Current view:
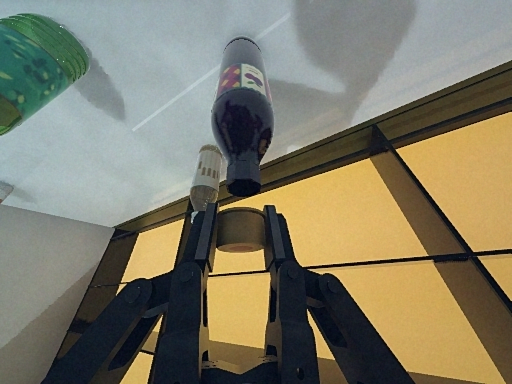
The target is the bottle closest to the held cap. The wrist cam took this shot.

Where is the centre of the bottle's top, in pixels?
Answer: (243, 188)
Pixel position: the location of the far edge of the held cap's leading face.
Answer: (241, 225)
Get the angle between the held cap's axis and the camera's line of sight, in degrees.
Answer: 68
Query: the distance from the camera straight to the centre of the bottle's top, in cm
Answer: 10.7 cm
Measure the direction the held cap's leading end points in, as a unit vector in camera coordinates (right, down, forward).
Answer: [-0.04, -0.85, 0.53]
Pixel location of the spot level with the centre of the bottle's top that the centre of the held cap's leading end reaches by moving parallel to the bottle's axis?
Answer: (241, 191)
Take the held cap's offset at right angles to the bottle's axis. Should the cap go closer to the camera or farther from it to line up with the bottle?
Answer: Closer
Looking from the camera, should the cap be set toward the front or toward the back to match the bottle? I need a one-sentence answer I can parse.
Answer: It should be set toward the front.
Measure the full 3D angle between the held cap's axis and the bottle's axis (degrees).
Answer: 0
